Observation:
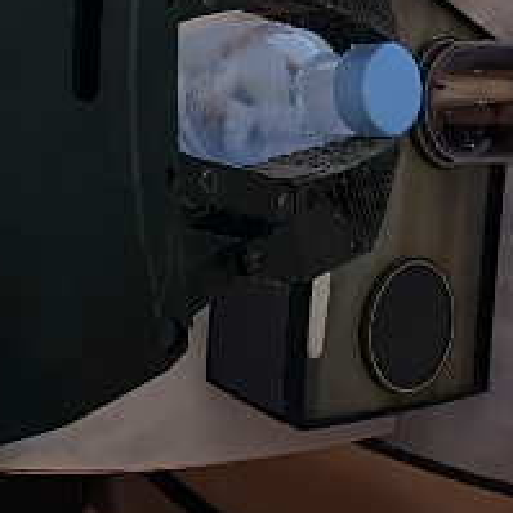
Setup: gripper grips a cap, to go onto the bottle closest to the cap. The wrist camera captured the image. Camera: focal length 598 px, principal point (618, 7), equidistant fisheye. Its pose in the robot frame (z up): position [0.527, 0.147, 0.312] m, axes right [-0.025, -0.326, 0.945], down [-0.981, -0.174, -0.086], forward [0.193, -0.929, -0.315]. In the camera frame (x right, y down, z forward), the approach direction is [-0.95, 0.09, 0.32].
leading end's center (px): (364, 90)
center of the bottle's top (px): (350, 97)
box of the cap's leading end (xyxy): [332, 44, 392, 135]
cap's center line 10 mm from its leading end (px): (386, 89)
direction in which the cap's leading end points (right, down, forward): [-0.95, 0.08, 0.31]
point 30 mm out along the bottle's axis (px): (417, 97)
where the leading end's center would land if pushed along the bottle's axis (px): (350, 90)
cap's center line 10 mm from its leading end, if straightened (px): (385, 89)
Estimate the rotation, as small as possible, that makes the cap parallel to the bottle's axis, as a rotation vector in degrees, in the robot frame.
[0, 0, 0]
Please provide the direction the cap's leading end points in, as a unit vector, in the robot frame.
[0.00, 0.01, -1.00]
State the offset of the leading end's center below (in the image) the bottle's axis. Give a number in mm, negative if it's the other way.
-2.5
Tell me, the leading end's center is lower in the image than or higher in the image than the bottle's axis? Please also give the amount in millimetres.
higher, 2.5 mm
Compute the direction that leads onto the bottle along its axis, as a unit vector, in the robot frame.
[0.00, 0.00, -1.00]
